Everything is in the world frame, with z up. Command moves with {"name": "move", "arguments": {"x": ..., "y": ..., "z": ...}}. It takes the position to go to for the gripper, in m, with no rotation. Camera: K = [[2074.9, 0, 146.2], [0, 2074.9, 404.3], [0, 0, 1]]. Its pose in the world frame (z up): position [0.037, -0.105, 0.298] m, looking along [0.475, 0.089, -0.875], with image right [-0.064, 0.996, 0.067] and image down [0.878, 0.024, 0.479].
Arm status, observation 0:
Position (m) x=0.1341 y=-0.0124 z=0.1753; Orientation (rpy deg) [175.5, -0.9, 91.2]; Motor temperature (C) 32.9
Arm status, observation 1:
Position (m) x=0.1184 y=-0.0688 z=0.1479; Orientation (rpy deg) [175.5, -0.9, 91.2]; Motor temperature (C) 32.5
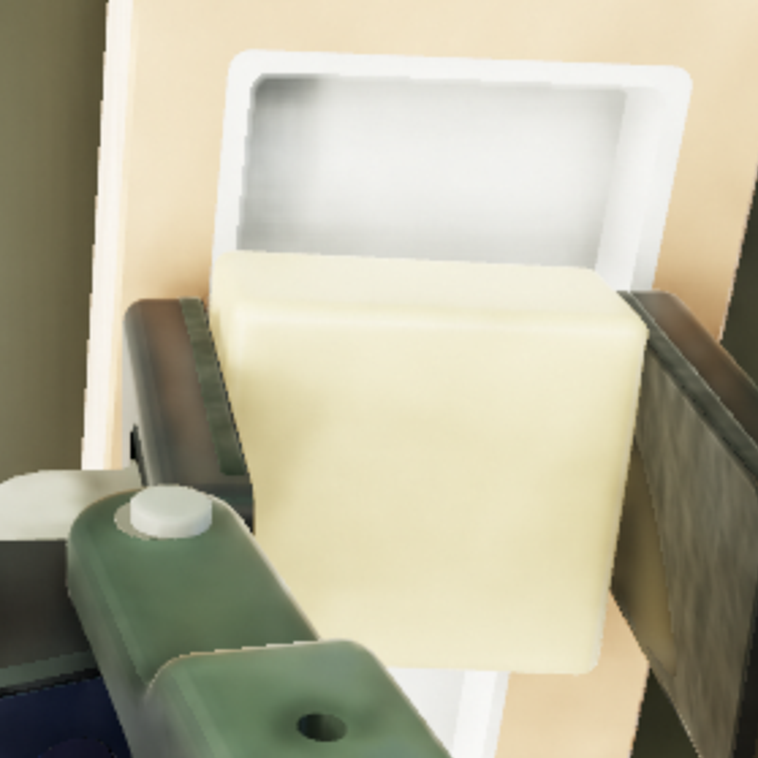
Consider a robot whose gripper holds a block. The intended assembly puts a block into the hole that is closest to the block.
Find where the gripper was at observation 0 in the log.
x=0.1341 y=-0.0124 z=0.1753
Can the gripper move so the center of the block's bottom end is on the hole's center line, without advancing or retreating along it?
{"name": "move", "arguments": {"x": 0.1042, "y": -0.0661, "z": 0.1479}}
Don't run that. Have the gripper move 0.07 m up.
{"name": "move", "arguments": {"x": 0.1184, "y": -0.0688, "z": 0.2179}}
